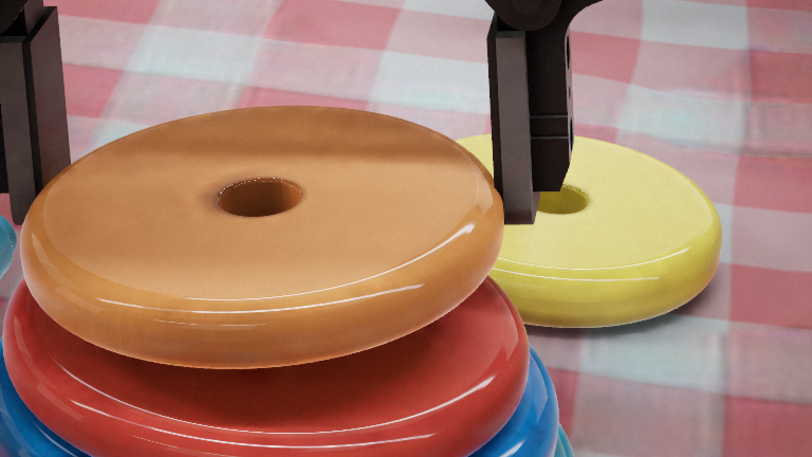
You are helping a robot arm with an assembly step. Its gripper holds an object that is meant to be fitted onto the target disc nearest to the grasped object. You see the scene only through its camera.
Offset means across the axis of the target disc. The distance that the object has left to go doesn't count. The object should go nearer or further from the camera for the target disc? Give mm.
Further, 1.0 mm.
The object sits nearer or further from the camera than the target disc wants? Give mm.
Nearer, 1.0 mm.
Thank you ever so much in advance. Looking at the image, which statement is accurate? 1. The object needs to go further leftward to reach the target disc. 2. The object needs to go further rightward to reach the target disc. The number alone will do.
2
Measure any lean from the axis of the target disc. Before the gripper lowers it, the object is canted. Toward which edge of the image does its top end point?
Left
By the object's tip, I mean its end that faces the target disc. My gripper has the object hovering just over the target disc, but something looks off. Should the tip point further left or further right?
Further left.
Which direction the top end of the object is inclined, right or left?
It is inclined to the left.
